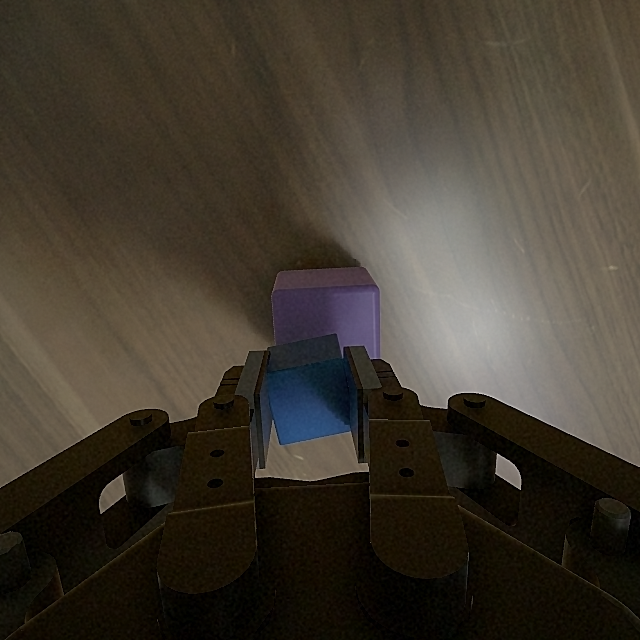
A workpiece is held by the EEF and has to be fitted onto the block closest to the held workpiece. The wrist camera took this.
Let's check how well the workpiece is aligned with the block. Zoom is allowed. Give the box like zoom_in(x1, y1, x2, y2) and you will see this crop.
zoom_in(130, 220, 420, 510)
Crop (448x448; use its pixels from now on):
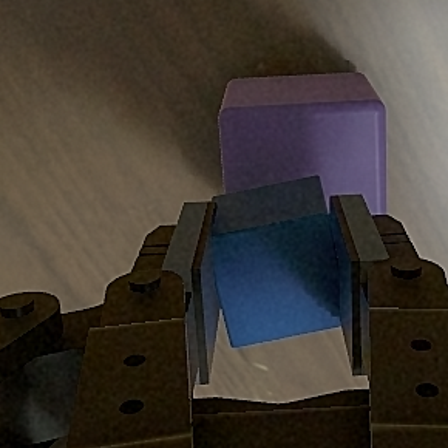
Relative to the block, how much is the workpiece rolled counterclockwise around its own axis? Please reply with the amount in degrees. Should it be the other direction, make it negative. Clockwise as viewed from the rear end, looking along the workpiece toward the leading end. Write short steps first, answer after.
Across its leading end, its midline runs from (223, 245) to (329, 224)
Matched to the block, that would run from (222, 238) to (330, 231)
So it's rolled about 9° counterclockwise
So: 9
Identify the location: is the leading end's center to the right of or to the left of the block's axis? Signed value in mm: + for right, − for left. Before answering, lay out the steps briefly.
Leading end at (276, 234), block at (305, 186)
Gap along the axis ≈ 17.2 mm
Pushed straight on, it lands at (275, 208)
Its miss has a component of 31.3 px left
Scale that way ≈ 3.97 px/mm
Offset = 31.3 / 3.97 = 7.9 mm
So: -7.9
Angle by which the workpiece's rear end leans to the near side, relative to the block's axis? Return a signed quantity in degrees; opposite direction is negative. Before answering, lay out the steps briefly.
Leading end at (276, 234)
20 mm back along its center line: (278, 272)
If it were straight, that would be at (277, 273)
The difference has a component of 1.1 px to the near side
At about 4.45 px/mm, that's 1.1 / 4.45 = 0.2 mm
Its rear end leans asin(0.2 / 20) = 1° that way, so its leading end points to the far side
So: 1
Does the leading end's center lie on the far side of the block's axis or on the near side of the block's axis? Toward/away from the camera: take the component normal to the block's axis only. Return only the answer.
Far side
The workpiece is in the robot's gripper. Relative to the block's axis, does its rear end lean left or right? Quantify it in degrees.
Right, 1 deg
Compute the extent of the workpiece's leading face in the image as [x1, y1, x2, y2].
[211, 173, 339, 293]
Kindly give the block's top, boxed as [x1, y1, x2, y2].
[218, 103, 386, 264]
